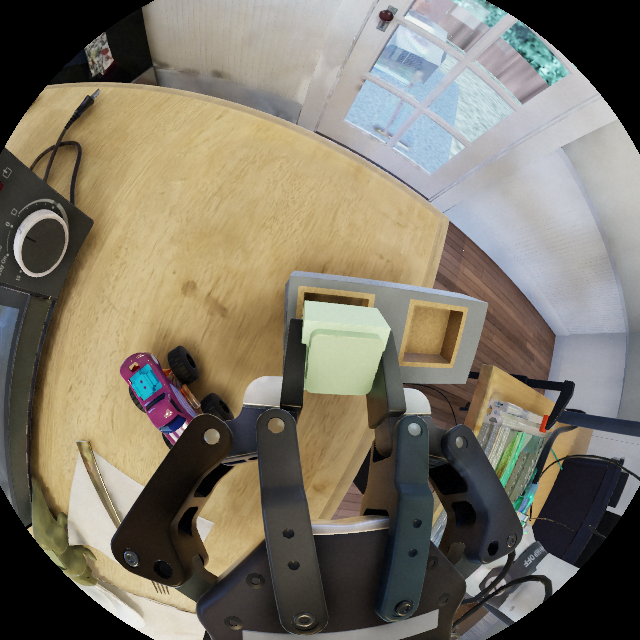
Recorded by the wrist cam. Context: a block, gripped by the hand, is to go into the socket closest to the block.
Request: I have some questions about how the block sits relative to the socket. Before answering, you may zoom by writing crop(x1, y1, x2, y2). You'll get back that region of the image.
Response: crop(270, 250, 410, 390)
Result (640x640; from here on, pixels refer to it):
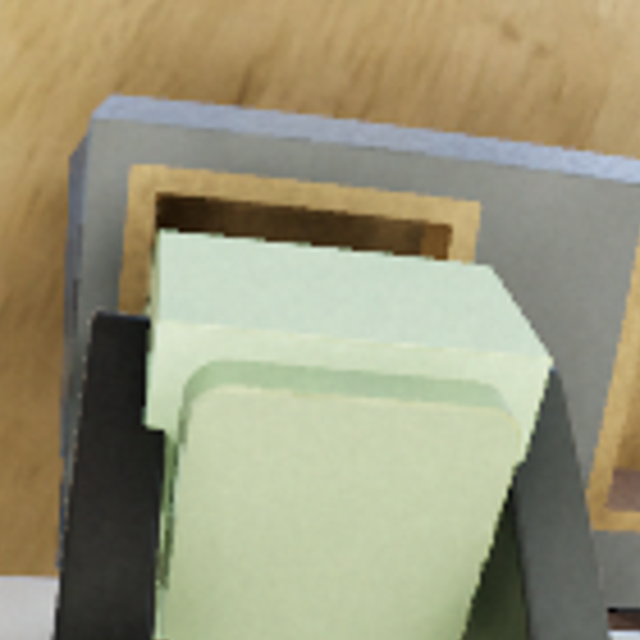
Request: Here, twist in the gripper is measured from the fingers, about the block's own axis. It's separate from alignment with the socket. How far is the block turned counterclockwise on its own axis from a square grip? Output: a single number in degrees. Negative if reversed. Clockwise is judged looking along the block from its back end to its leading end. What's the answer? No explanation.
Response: 1
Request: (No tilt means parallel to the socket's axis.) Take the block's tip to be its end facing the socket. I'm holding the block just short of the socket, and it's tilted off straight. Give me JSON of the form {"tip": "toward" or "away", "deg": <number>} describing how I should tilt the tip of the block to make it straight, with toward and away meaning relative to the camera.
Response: {"tip": "away", "deg": 10}
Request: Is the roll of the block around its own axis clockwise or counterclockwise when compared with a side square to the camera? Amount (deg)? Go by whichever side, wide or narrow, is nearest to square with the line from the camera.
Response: 21 degrees clockwise
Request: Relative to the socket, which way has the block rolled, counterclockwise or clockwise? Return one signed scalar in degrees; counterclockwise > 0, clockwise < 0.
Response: -1
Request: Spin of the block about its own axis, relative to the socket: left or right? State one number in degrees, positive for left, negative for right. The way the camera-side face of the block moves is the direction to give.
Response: -1
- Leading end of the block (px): [302, 396]
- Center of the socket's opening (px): [288, 351]
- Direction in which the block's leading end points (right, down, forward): [-0.06, -0.43, 0.90]
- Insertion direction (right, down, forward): [-0.02, -0.27, 0.96]
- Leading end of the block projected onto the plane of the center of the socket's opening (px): [290, 351]
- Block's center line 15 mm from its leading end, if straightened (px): [316, 455]
